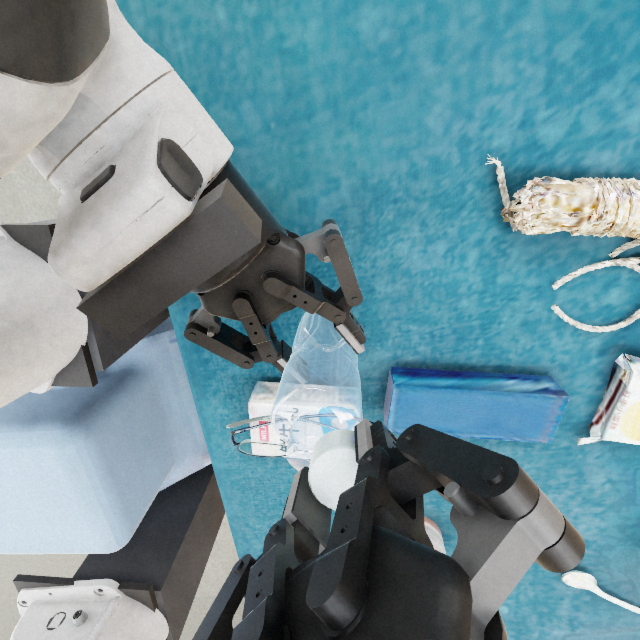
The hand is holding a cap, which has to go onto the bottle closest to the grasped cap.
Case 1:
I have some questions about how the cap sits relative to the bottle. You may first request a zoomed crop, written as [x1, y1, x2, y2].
[250, 350, 430, 530]
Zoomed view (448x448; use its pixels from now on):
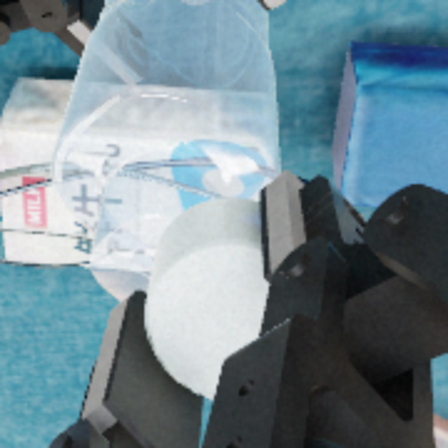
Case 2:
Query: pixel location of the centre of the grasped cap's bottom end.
[235, 274]
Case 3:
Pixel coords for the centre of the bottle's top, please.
[155, 268]
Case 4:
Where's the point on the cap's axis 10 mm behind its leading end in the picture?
[235, 301]
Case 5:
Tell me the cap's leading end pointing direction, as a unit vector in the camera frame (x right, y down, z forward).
[0.08, -0.16, 0.98]
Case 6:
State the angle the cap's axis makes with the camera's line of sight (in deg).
29
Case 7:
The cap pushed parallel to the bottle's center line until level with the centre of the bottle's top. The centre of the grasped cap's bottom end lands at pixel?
[236, 255]
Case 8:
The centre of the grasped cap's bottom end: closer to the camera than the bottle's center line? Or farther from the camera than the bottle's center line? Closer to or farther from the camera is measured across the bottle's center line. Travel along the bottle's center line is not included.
closer
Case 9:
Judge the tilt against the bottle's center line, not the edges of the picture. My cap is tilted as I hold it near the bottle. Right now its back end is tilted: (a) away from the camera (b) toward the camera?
b
